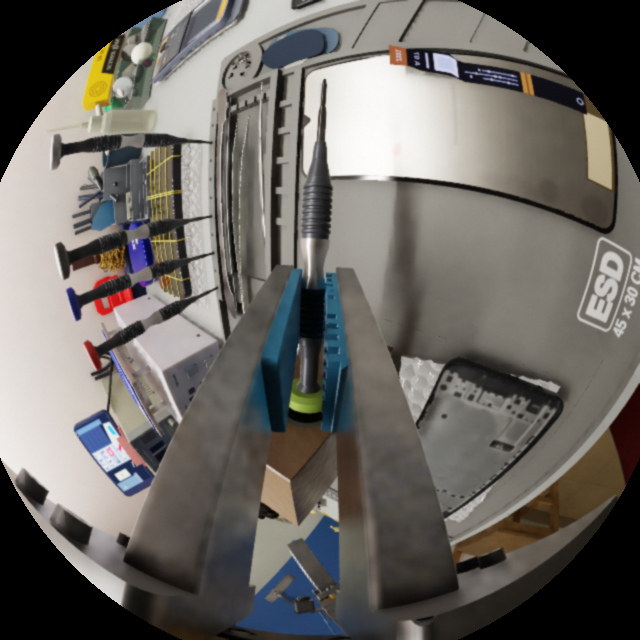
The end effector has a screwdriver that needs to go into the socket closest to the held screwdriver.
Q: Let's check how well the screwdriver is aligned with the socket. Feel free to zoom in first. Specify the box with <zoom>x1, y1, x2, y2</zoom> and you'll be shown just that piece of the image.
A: <zoom>180, 190, 460, 470</zoom>
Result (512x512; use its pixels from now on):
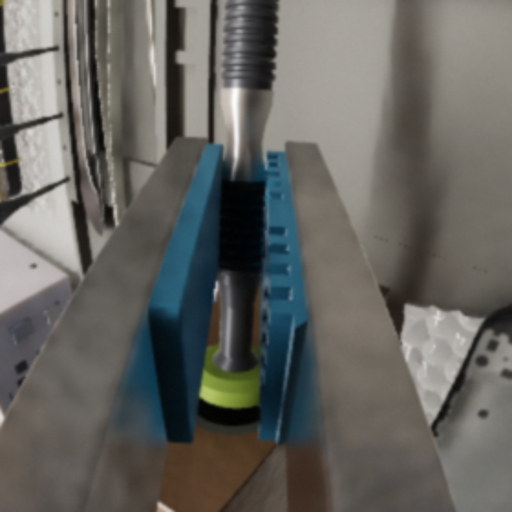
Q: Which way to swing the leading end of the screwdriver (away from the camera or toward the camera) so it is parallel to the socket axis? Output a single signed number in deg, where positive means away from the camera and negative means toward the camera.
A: +11
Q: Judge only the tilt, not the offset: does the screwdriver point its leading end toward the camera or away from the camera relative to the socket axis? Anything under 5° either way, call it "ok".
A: toward
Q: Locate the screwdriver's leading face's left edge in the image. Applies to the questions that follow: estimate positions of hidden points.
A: (189, 380)
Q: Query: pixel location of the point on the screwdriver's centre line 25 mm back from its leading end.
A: (239, 273)
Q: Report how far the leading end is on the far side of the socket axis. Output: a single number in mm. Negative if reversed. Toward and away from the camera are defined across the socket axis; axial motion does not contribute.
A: 0
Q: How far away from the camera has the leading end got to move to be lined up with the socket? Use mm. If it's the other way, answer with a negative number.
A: 0
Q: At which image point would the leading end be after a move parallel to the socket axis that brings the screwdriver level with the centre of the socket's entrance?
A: (234, 388)
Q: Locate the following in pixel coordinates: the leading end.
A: (234, 382)
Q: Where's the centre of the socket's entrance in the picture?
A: (232, 389)
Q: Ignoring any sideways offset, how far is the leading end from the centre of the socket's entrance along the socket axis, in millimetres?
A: 2 mm
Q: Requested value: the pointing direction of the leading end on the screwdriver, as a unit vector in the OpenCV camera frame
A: [-0.05, 0.96, 0.28]
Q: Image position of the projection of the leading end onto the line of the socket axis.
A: (232, 383)
